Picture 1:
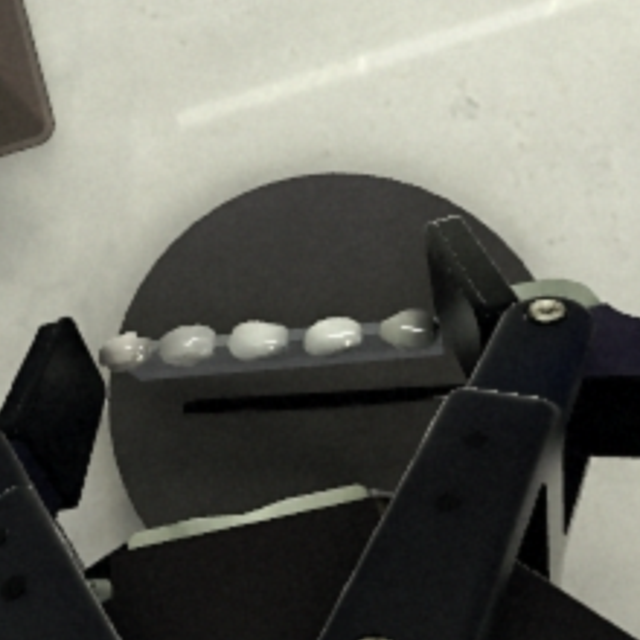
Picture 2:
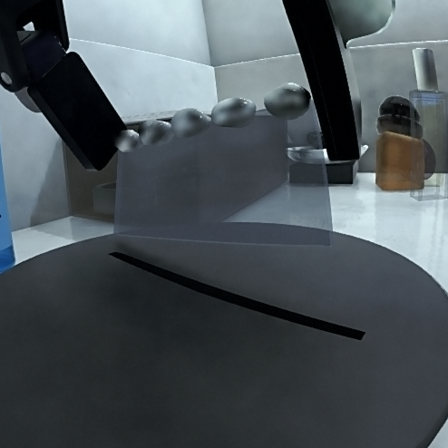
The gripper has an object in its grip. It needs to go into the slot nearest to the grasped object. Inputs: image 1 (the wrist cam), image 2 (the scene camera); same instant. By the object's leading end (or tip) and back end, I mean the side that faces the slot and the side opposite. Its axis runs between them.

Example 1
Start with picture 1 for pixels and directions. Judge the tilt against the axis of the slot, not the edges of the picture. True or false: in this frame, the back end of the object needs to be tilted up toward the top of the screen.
False

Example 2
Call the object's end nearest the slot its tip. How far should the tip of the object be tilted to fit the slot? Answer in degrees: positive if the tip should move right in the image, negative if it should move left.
-8°

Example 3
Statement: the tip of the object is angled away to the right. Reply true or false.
true

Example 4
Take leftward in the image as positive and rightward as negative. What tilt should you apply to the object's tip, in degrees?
8°

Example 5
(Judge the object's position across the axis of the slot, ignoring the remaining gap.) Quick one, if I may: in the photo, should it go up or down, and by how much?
Down, 9.0 mm

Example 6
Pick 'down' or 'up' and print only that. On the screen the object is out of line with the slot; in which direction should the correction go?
down

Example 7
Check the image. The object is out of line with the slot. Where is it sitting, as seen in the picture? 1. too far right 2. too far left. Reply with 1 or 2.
2

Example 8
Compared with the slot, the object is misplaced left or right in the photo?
Left

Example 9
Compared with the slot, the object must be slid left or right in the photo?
Right
